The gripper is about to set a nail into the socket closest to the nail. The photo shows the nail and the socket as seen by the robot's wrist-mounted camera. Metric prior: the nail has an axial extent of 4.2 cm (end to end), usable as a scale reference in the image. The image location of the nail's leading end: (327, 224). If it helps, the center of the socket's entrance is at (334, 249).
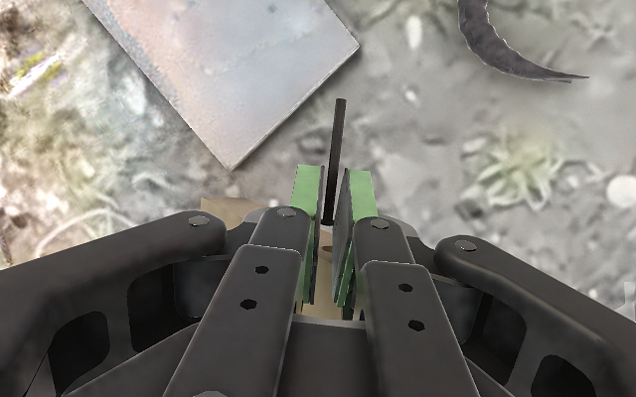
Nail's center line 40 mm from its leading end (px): (340, 104)
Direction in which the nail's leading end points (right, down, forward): [-0.10, 0.97, 0.21]
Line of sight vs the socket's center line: 76°
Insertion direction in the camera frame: [-0.11, 0.99, 0.13]
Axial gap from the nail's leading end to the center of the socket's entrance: 12.3 mm
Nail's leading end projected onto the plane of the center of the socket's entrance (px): (323, 258)
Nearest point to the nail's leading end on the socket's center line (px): (338, 217)
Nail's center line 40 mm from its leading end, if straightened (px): (340, 105)
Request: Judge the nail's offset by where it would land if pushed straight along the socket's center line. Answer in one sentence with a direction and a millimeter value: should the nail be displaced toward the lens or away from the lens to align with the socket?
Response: It should be displaced 14.5 mm away from the lens.
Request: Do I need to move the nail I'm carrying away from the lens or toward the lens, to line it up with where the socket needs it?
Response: I need to move it away from the lens.
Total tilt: 5°
